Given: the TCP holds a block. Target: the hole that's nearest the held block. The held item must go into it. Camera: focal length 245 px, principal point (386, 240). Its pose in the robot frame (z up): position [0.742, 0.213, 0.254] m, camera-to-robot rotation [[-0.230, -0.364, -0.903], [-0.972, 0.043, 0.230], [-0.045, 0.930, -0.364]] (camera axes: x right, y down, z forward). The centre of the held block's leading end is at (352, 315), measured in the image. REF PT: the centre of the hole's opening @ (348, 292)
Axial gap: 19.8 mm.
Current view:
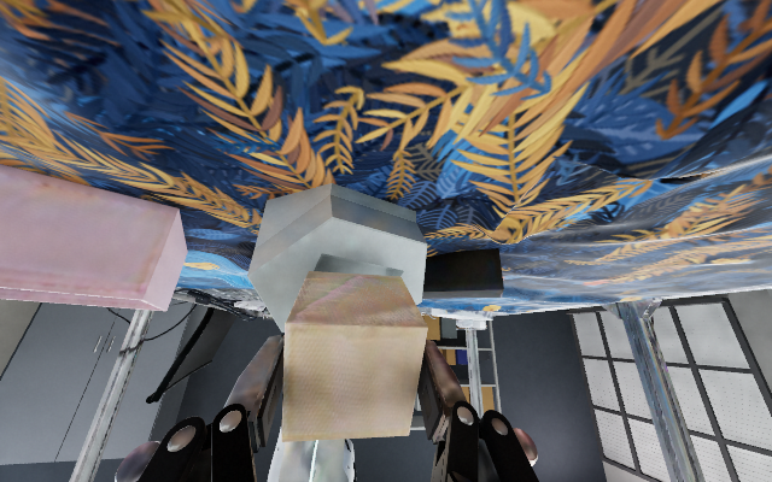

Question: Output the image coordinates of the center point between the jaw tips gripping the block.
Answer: (354, 339)
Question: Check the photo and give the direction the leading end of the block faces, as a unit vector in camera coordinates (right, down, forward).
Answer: [-0.14, -0.24, 0.96]
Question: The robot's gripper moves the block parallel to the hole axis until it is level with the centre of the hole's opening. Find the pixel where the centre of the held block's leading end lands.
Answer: (349, 292)
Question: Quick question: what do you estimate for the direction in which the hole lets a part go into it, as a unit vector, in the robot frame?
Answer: [-0.39, 0.35, -0.85]
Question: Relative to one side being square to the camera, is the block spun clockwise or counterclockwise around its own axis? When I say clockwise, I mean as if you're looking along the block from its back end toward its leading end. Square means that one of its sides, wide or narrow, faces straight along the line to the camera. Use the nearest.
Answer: clockwise
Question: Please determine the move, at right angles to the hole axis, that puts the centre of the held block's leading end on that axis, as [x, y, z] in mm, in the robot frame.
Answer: [0.2, 0.1, -0.1]
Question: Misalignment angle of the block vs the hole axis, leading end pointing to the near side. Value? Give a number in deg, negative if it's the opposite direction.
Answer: -26.1
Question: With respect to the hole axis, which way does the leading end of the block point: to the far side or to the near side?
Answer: far side
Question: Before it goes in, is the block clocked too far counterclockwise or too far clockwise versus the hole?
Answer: counterclockwise
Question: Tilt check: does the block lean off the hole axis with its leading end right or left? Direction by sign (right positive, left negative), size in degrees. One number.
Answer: 3.4
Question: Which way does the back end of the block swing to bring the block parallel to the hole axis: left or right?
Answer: right
